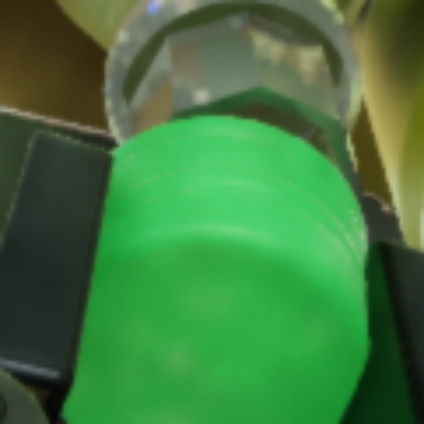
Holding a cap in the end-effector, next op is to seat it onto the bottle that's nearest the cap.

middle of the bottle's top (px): (248, 188)
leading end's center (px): (218, 234)
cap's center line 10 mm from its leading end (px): (212, 305)
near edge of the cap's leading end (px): (202, 107)
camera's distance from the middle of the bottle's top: 14.5 cm
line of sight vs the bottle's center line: 33°
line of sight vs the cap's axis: 35°
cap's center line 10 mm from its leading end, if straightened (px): (225, 305)
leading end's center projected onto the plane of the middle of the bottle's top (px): (216, 213)
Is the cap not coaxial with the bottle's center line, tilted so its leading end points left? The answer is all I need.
no
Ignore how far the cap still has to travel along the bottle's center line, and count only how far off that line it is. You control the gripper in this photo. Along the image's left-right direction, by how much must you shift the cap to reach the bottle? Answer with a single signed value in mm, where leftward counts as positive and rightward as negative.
-3.1 mm
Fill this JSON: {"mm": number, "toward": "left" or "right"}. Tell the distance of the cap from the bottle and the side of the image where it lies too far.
{"mm": 3.1, "toward": "left"}
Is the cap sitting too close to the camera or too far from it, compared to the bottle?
Too far
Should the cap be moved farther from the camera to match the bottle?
No
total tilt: 6°
